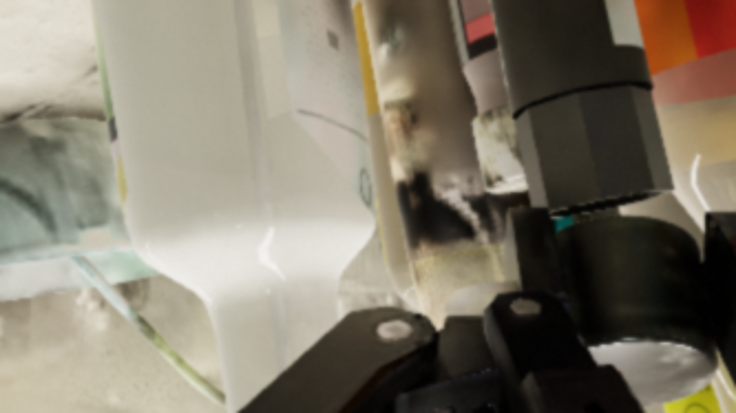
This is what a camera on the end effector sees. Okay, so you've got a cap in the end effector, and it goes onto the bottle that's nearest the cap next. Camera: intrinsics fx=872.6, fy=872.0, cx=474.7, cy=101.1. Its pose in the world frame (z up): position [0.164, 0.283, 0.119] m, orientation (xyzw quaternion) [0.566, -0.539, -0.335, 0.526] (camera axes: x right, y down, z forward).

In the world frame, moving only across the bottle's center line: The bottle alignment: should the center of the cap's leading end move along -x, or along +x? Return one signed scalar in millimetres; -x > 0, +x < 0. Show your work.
Move right ≈ 0.0 mm, along [0.36, -0.93, 0.00]
Move farther from the camera ≈ -2.4 mm, along [-0.93, -0.36, 0.00]
x: 0.0 × 0.36 + -2.4 × -0.93 = 2.2 mm
=> -2.2
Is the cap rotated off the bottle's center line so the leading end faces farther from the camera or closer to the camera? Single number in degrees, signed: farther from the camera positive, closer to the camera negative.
28
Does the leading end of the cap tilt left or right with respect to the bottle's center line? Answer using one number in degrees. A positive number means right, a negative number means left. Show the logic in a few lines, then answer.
Leading end at (615, 259)
20 mm back along its center line: (627, 354)
If it were straight, that would be at (638, 361)
The difference has a component of 9.0 px left
At about 5.28 px/mm, that's 9.0 / 5.28 = 1.7 mm
Its back end leans asin(1.7 / 20) = 5° that way, so its leading end points right
=> 5
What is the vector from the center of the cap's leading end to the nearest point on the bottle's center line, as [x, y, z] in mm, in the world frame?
[2.2, 0.8, 0.0]
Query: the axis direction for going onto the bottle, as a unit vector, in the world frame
[0.00, 0.00, -1.00]
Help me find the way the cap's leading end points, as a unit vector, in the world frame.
[-0.41, -0.24, -0.88]
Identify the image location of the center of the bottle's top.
(603, 204)
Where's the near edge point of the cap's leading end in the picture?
(609, 214)
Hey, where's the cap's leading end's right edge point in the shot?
(701, 248)
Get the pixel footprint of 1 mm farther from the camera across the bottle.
0.4
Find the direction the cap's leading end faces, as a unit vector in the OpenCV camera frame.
[-0.01, -0.77, 0.64]
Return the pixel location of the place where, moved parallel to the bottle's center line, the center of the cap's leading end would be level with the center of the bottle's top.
(603, 205)
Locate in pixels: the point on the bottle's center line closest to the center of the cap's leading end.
(615, 258)
